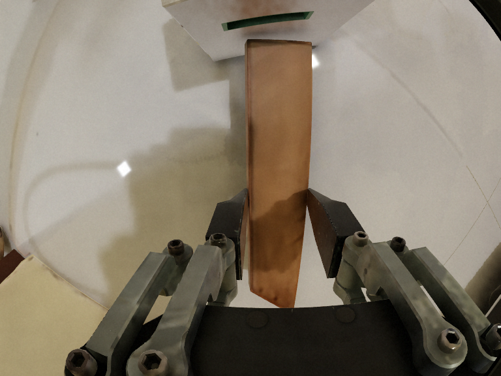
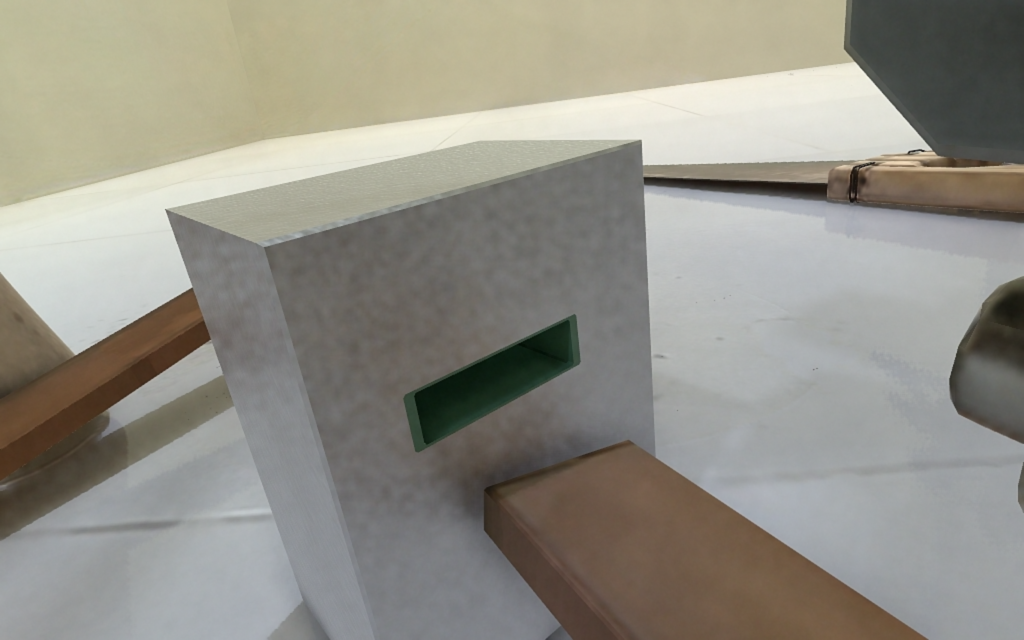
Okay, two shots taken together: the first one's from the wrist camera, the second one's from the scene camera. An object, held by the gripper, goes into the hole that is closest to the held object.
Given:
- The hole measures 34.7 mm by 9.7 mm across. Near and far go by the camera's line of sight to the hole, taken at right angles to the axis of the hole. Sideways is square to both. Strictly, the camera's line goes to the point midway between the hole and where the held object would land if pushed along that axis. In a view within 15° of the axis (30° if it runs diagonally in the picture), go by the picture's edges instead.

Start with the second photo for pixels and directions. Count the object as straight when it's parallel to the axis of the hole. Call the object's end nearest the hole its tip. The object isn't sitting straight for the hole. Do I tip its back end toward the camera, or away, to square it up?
Away

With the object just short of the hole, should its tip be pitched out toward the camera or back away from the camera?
Out toward the camera

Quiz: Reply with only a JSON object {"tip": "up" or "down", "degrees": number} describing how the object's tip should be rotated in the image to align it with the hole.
{"tip": "down", "degrees": 7.3}

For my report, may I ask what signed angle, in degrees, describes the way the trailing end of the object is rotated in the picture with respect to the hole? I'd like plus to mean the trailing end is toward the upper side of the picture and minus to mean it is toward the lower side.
-7.3°

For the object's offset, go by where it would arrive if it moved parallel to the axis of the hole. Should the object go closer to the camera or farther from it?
Closer

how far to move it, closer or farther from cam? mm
closer, 21.6 mm

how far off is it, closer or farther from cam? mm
farther, 21.6 mm

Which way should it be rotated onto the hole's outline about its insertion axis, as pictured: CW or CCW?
CCW

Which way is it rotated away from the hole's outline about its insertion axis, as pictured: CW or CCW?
CW

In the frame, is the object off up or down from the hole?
down

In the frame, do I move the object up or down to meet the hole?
up

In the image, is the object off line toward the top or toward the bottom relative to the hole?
Toward the bottom
